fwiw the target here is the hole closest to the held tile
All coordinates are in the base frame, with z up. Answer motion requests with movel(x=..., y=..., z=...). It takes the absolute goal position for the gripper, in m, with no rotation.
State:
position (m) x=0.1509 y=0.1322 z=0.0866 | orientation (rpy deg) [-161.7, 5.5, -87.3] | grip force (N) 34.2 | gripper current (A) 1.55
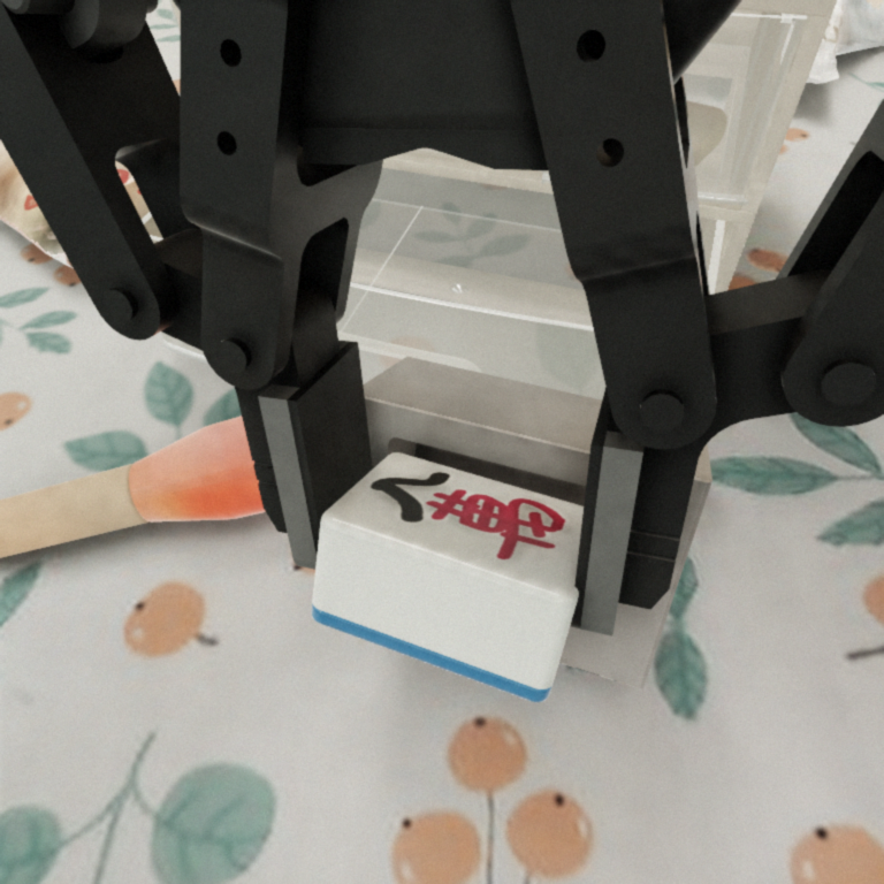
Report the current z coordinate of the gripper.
0.0866 m
